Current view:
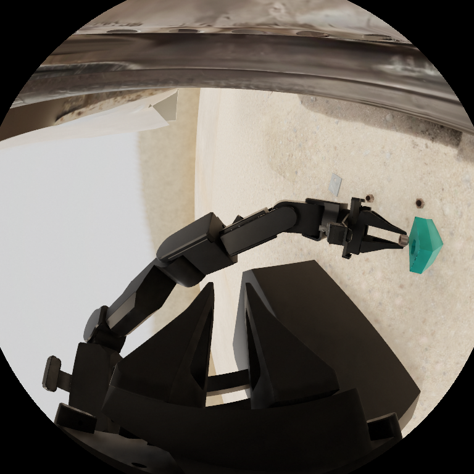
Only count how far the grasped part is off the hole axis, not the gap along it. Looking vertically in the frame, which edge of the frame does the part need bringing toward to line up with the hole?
The bottom edge
